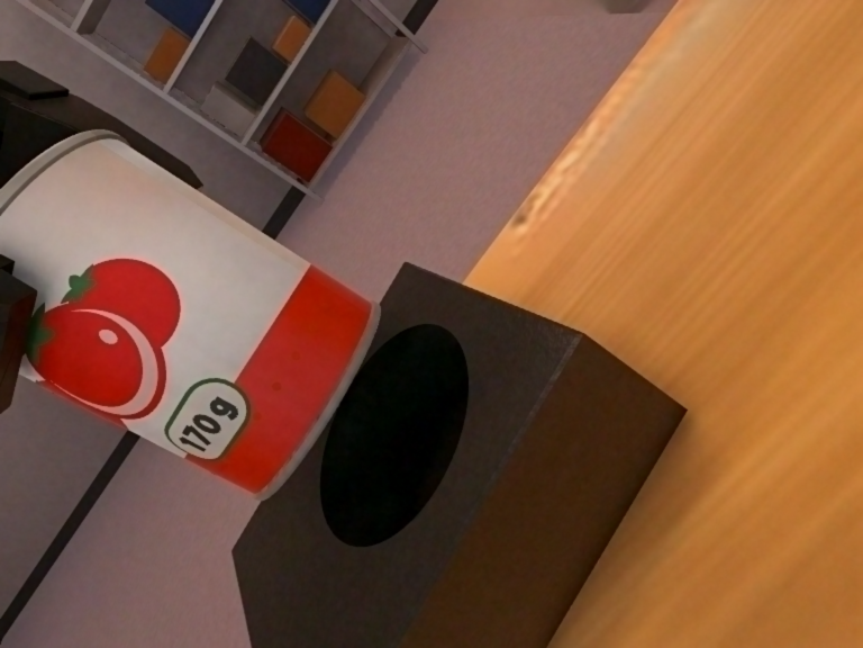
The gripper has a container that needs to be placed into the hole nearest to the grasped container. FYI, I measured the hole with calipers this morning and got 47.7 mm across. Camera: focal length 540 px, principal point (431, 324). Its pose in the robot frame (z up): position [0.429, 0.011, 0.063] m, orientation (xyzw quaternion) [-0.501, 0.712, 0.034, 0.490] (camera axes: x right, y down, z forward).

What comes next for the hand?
Tilt the container's tail end 6 deg toward the bottom of the picture and 16 deg to the near side, pivoting on its leading end. Move the container 7 mm to the near side. Then slide it straight in.
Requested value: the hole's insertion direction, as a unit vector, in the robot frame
[0.00, 0.00, -1.00]
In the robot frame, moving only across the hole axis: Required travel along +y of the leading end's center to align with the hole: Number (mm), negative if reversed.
-6
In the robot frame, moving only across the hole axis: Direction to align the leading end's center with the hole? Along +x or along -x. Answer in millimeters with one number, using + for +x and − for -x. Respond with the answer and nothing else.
-4
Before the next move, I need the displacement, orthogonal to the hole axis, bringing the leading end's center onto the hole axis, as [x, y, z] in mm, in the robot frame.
[-4.3, -5.8, 0.0]
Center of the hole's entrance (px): (386, 426)
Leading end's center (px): (320, 397)
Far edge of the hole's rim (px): (339, 405)
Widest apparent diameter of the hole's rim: 237 px
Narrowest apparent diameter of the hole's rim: 124 px
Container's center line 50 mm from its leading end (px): (87, 262)
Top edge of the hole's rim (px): (431, 324)
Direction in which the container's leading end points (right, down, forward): [0.81, 0.53, 0.24]
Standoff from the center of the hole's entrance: 13 mm
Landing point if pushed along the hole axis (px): (370, 419)
